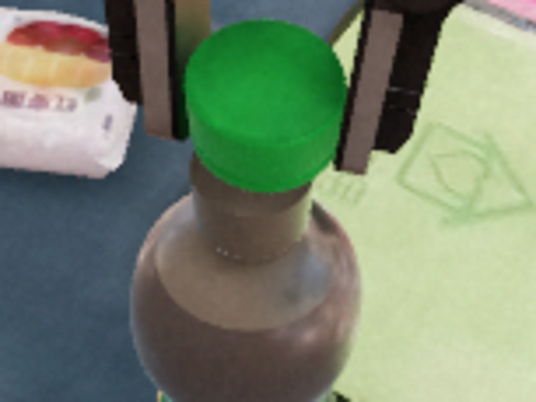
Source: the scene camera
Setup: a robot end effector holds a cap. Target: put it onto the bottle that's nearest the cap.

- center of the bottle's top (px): x=253, y=167
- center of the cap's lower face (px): x=267, y=129
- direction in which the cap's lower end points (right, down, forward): [-0.14, 0.46, 0.88]
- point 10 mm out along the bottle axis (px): x=254, y=134
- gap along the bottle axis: 7 mm
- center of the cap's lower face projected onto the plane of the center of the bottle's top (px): x=266, y=151
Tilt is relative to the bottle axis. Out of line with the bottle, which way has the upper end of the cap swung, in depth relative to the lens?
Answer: Toward the lens
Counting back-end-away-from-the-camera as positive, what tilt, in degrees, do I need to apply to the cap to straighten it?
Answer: 11 degrees
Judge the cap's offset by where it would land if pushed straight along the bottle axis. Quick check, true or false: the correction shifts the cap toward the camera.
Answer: True
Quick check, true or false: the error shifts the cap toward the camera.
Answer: False
